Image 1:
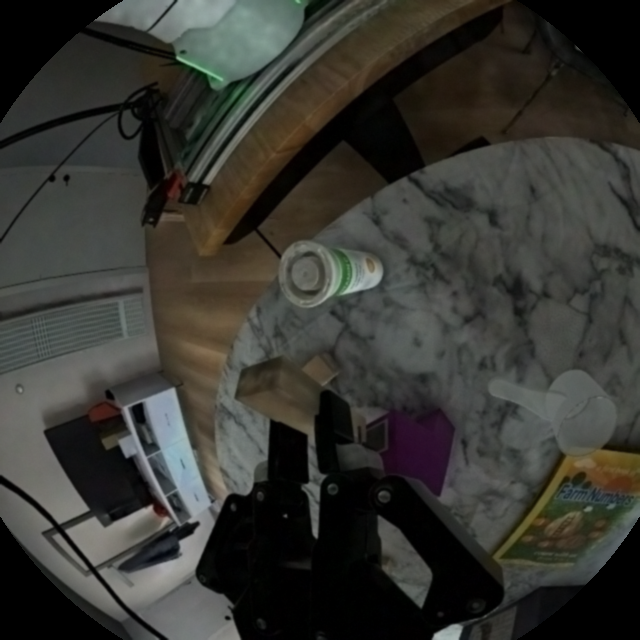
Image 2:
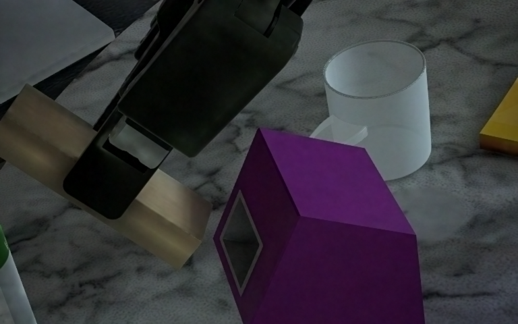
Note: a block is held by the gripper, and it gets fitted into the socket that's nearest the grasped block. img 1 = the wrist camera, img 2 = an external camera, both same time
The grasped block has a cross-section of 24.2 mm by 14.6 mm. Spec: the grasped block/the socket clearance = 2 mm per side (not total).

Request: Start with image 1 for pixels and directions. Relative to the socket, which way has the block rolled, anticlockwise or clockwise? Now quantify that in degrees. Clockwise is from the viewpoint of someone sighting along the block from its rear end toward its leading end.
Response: clockwise, 5 deg
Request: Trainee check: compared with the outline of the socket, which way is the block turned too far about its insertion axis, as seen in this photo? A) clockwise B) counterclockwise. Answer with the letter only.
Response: A
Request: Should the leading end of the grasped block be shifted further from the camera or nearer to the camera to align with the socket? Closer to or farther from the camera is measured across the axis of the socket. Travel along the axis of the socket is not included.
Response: nearer
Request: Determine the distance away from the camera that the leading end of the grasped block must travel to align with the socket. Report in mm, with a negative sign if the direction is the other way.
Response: -0.7
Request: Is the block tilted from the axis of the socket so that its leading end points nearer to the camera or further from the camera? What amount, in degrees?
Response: further, 25 deg
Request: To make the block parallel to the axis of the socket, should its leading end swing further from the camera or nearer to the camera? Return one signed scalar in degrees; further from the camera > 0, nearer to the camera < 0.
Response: -25
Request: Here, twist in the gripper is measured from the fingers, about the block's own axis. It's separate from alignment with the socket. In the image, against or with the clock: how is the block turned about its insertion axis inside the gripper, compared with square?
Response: with the clock
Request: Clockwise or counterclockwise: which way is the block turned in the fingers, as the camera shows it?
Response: clockwise
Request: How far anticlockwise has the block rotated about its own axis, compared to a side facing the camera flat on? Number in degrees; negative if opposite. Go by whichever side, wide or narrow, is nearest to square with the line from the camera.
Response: 34
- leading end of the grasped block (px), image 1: [347, 433]
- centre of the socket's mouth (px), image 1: [367, 442]
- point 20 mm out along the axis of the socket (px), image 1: [343, 430]
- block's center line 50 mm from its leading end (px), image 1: [295, 402]
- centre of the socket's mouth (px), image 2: [240, 241]
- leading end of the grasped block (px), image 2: [196, 236]
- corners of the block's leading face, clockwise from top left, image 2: [213, 204], [202, 242], [178, 271], [190, 232]
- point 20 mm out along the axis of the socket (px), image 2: [186, 233]
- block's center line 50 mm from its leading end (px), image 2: [70, 156]
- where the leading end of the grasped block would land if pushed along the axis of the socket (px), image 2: [240, 243]
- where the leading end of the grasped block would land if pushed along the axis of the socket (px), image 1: [367, 442]
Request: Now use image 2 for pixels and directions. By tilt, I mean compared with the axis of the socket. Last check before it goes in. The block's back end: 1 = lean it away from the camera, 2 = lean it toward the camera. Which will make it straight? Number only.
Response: 2
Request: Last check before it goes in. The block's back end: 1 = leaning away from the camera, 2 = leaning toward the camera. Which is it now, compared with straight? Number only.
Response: 1
